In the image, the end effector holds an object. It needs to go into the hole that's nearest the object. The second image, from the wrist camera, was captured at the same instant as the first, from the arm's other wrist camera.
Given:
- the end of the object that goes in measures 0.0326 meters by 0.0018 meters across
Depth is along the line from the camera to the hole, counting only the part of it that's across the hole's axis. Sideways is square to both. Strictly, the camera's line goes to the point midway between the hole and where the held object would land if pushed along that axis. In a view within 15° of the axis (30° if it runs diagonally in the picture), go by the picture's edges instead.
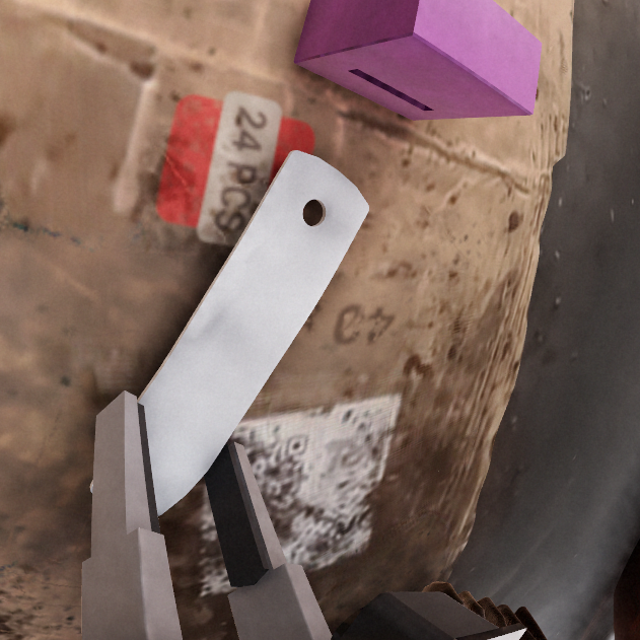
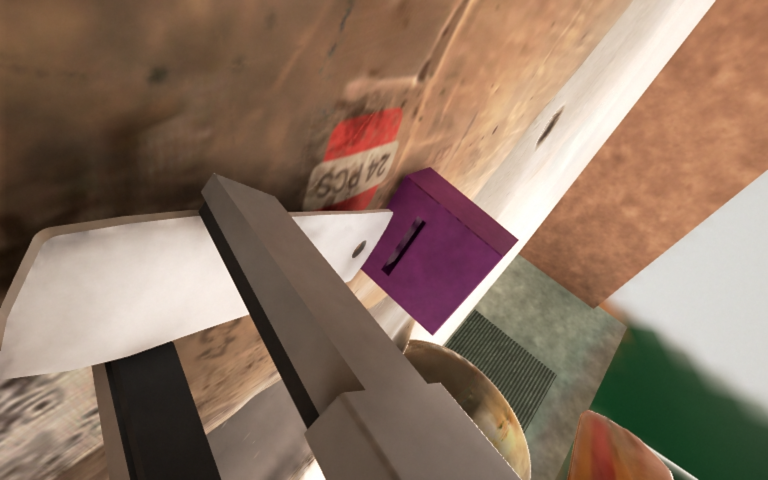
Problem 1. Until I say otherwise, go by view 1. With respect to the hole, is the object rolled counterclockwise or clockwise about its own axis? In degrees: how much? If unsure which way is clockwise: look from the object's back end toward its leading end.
6° counterclockwise
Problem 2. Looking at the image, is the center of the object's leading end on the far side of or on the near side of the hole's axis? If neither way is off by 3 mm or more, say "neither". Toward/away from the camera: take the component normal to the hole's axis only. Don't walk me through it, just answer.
near side
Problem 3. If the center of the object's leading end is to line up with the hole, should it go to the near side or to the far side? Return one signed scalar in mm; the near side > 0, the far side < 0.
-4.2
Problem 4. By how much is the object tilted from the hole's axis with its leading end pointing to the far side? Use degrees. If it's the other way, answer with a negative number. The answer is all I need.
11
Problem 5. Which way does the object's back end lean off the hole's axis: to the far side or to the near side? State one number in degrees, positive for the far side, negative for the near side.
-11
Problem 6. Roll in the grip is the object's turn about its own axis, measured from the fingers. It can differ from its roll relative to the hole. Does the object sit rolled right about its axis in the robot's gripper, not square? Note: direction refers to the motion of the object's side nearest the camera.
no
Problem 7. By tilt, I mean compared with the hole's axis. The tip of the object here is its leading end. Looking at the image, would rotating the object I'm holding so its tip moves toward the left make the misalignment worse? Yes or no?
No
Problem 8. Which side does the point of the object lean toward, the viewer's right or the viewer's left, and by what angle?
The viewer's right, 14°
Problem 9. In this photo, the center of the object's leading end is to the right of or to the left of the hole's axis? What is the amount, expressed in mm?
10.7 mm left
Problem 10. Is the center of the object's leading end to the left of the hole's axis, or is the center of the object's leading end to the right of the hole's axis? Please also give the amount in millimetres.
10.7 mm left
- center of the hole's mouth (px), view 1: (393, 91)
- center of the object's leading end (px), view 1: (338, 172)
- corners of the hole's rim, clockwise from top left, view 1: (347, 70), (357, 68), (434, 110), (424, 110)
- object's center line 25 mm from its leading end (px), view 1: (297, 242)
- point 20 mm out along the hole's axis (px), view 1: (379, 150)
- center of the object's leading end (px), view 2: (372, 246)
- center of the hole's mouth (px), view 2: (402, 247)
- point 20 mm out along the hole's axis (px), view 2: (379, 261)
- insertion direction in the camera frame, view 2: [0.52, -0.29, 0.81]
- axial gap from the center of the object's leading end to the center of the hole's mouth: 30.5 mm
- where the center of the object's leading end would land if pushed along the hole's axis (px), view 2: (408, 225)
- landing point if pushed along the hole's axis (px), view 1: (362, 79)
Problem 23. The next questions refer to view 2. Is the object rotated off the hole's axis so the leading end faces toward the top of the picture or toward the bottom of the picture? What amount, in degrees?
7° down
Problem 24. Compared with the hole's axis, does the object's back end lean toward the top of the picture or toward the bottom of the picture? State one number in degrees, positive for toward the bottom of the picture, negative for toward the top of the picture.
-7
